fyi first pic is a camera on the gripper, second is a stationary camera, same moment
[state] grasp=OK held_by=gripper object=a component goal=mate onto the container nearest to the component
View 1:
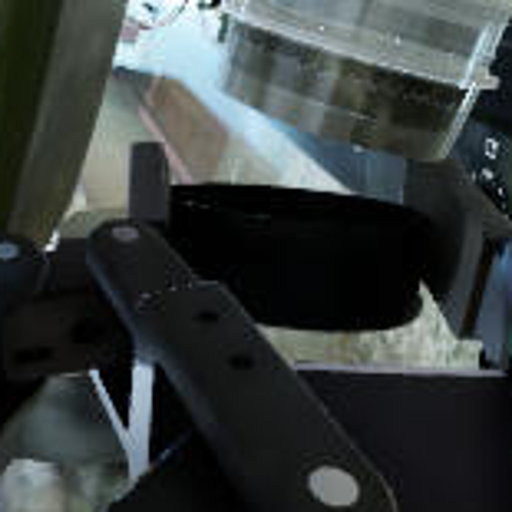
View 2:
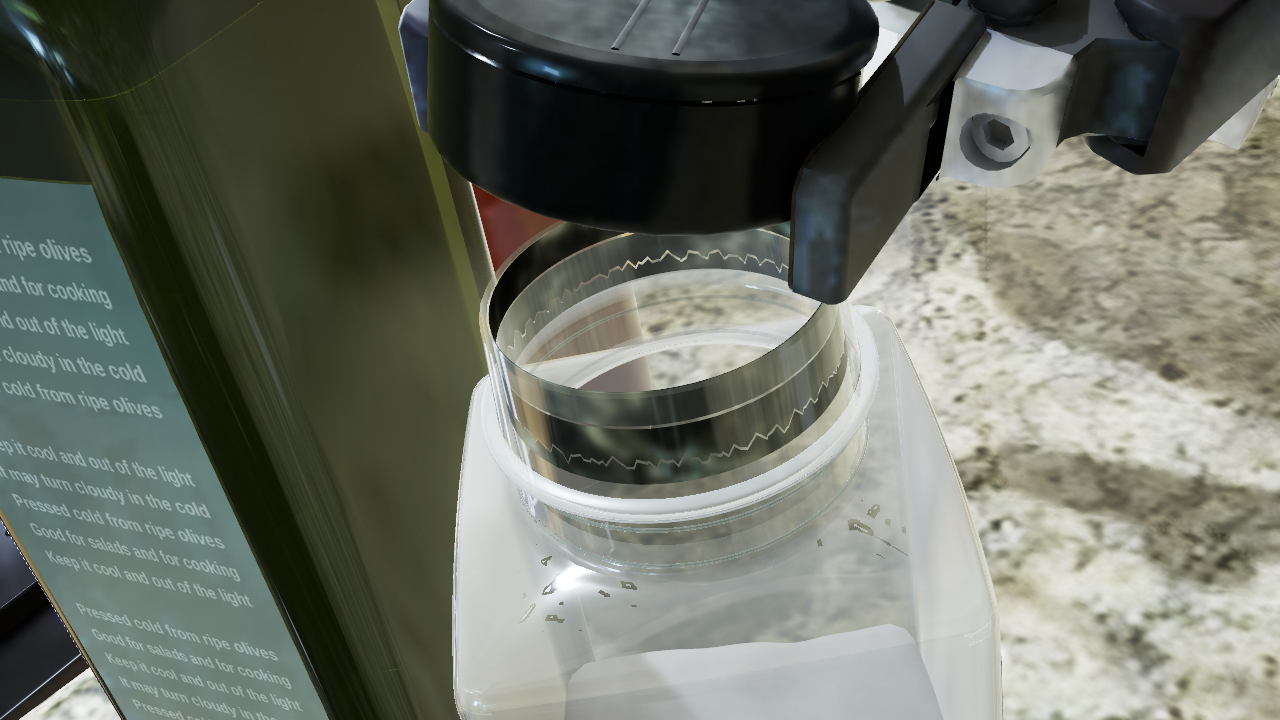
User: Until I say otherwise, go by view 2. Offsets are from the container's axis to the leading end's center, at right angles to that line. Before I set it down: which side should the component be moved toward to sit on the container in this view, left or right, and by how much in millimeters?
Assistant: Left, 1.3 millimeters

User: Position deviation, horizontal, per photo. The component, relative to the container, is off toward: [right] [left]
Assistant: Right

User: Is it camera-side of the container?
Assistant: No.

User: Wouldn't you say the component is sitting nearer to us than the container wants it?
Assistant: No

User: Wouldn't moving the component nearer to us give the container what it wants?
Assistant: Yes

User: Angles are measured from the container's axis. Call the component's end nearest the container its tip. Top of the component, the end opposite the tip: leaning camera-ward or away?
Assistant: Away

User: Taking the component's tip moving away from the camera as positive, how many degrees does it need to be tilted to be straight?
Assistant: 2.2°

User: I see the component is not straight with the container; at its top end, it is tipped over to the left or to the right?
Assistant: It is tipped to the right.

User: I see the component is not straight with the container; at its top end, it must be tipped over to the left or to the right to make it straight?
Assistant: It must be tipped to the left.

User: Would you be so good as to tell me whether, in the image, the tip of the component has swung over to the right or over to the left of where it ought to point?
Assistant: It has swung 14.7° over to the left.
